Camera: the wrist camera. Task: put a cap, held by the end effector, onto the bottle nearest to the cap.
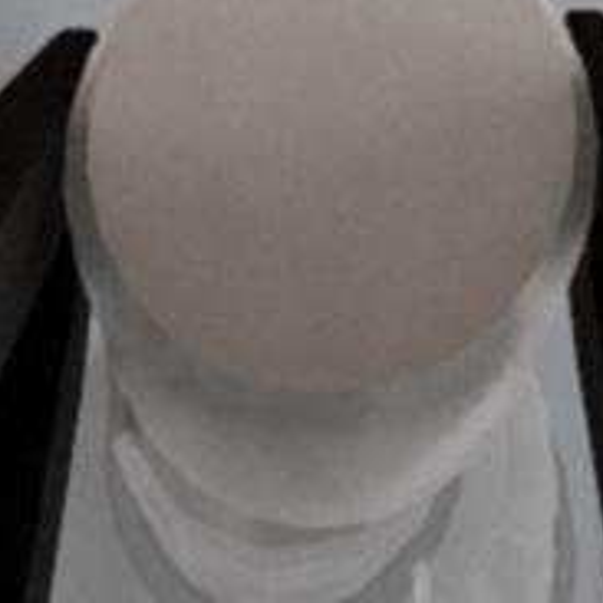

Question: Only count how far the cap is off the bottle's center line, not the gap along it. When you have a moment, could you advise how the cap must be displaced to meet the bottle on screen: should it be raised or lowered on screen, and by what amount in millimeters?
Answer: Lowered, 3.6 mm

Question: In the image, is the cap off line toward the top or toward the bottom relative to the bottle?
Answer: Toward the top

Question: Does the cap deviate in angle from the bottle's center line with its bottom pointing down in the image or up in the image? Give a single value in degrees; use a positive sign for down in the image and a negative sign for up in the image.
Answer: 0

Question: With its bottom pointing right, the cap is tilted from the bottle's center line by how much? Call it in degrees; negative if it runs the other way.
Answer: 1

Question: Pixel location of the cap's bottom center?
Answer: x=326, y=260

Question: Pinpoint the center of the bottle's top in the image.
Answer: x=287, y=353

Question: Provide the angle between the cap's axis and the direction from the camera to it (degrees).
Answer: 17 degrees

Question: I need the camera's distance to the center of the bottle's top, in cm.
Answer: 13.8 cm

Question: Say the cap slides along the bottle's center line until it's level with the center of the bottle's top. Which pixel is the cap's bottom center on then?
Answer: x=322, y=310

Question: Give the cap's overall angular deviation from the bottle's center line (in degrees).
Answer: 1 degree
